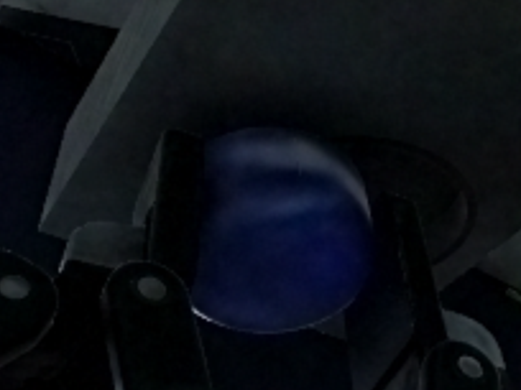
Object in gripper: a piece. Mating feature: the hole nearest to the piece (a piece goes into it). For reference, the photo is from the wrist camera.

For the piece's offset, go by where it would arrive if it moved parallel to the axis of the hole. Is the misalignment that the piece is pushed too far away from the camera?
No
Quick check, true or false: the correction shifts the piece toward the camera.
False
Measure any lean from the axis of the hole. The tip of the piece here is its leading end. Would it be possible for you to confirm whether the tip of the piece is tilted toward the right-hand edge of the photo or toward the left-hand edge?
It is tilted toward the left-hand edge.
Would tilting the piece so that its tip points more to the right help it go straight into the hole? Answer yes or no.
yes
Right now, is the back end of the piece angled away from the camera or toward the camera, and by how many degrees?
Toward the camera, 11 degrees
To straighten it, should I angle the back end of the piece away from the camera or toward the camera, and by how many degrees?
Away from the camera, 11 degrees
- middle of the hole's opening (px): (355, 216)
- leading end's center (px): (265, 206)
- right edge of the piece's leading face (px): (366, 206)
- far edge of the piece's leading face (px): (266, 278)
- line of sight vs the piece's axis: 41°
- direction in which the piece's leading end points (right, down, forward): [-0.02, -0.66, 0.75]
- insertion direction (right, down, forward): [0.07, -0.79, 0.61]
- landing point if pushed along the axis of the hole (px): (268, 180)
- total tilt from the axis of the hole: 12°
